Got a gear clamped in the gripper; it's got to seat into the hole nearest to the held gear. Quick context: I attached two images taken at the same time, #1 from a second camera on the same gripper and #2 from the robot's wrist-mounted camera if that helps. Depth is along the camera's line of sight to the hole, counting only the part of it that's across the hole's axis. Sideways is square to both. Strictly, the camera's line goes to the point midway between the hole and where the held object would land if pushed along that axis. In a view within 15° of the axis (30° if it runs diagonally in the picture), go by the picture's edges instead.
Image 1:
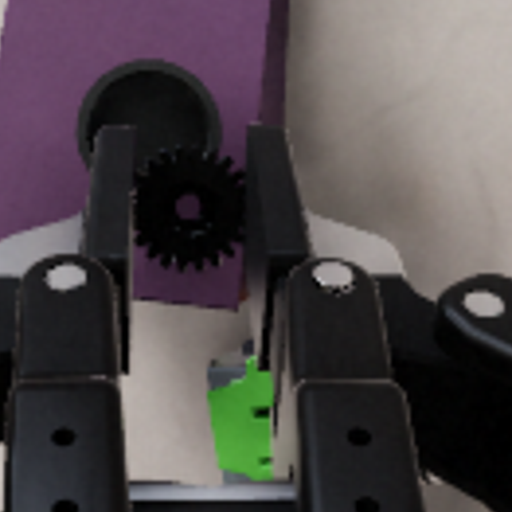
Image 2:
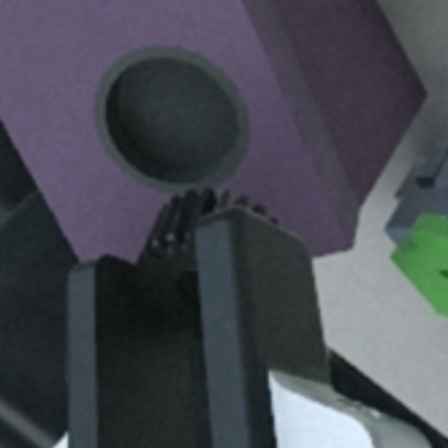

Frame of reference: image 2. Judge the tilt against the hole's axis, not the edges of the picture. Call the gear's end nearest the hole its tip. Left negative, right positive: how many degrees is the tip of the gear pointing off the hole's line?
-4°
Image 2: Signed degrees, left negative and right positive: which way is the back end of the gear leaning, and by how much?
+4°
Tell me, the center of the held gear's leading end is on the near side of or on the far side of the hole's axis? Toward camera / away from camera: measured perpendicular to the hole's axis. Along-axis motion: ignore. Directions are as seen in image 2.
Far side
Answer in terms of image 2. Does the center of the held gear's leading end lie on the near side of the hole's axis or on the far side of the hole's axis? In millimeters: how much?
Far side, 3.8 mm
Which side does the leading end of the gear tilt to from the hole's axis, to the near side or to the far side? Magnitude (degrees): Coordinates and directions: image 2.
Near side, 6°
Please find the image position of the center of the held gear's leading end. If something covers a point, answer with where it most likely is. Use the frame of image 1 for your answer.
(187, 205)
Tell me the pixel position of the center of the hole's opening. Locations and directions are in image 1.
(149, 130)
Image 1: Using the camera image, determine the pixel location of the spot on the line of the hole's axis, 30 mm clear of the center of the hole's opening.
(157, 103)
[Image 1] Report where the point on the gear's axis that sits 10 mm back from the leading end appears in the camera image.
(189, 208)
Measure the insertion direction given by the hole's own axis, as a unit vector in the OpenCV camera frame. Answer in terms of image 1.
[-0.16, 0.16, 0.97]
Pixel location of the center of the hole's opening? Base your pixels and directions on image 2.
(169, 123)
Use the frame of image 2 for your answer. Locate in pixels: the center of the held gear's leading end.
(220, 240)
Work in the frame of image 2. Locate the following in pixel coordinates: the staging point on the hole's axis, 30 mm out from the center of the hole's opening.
(110, 210)
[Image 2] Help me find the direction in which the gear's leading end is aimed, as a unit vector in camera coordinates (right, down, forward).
[0.26, -0.55, 0.79]
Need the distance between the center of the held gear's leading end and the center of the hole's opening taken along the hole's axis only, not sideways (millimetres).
18.0 mm
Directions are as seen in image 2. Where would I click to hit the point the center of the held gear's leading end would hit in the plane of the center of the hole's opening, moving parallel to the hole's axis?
(244, 185)
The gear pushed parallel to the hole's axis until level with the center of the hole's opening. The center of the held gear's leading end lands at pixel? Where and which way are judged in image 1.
(179, 212)
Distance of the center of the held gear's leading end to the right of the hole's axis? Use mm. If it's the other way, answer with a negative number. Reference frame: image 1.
6.2
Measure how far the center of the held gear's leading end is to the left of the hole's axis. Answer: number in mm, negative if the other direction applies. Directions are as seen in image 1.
-6.2
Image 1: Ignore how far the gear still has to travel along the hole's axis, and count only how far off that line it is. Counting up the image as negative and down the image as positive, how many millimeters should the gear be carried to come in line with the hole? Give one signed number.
-16.1 mm
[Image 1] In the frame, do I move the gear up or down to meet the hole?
up
